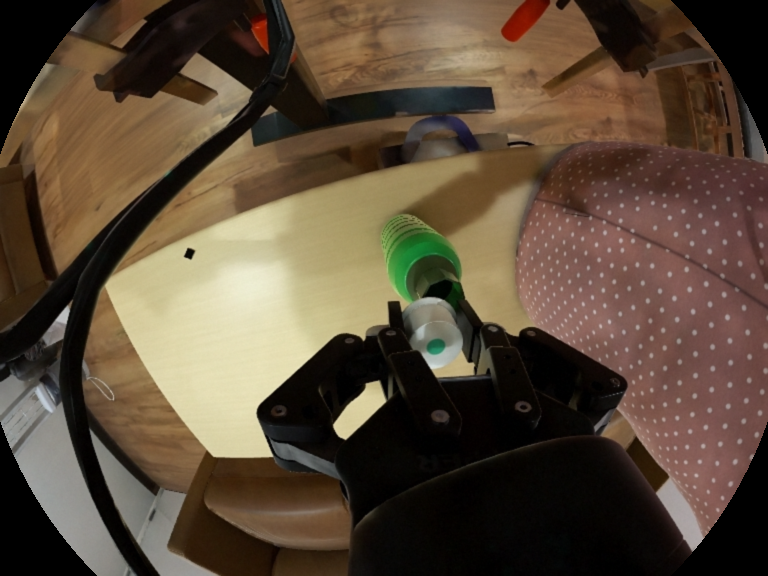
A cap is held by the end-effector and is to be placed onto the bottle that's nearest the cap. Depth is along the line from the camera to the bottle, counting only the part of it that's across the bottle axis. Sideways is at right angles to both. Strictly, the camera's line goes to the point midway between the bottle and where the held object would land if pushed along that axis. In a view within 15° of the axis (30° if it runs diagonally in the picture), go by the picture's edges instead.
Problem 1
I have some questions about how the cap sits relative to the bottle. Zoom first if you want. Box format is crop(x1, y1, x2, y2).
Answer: crop(340, 230, 490, 380)
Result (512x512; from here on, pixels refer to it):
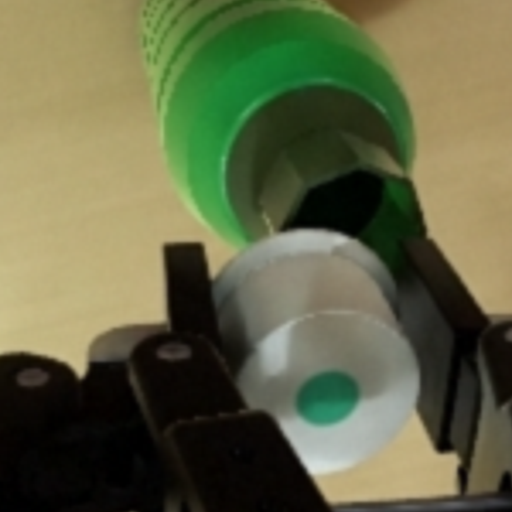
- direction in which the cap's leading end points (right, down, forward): [-0.06, -0.38, 0.92]
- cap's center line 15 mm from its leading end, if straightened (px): (316, 368)
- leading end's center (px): (298, 323)
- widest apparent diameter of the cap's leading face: 207 px
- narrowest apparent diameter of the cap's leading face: 176 px

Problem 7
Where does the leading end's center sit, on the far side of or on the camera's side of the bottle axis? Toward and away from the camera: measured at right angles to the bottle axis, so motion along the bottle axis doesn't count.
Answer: far side

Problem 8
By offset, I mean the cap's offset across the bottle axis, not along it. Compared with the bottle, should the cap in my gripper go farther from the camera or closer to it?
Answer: It should go closer to the camera.

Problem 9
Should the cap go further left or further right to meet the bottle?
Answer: right
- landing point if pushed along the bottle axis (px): (282, 285)
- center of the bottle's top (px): (353, 237)
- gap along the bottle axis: 14.7 mm
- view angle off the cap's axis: 32.1°
